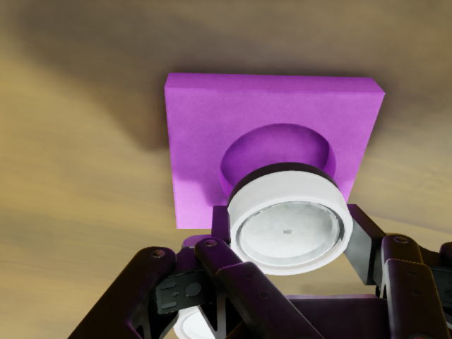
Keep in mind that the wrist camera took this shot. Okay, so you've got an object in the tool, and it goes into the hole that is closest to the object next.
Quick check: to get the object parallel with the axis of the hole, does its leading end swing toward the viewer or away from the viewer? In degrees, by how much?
1.6° away
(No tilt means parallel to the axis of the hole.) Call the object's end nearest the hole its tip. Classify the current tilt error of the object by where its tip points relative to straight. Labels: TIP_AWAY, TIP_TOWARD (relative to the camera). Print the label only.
TIP_TOWARD
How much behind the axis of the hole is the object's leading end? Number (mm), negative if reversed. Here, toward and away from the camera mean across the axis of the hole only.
11.6
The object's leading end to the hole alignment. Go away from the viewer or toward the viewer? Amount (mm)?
11.6 mm toward
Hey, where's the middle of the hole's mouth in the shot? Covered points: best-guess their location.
(276, 173)
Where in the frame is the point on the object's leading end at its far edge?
(289, 239)
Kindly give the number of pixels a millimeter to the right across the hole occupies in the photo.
1.9
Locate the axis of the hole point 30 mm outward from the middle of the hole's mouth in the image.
(285, 215)
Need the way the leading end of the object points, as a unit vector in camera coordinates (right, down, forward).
[-0.02, -0.64, 0.77]
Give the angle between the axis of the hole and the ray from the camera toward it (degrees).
39.8
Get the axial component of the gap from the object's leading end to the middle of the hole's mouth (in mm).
11.5
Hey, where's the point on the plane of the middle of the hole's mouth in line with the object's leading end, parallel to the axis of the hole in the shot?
(279, 190)
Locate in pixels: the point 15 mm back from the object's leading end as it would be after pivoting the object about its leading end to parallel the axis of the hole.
(286, 226)
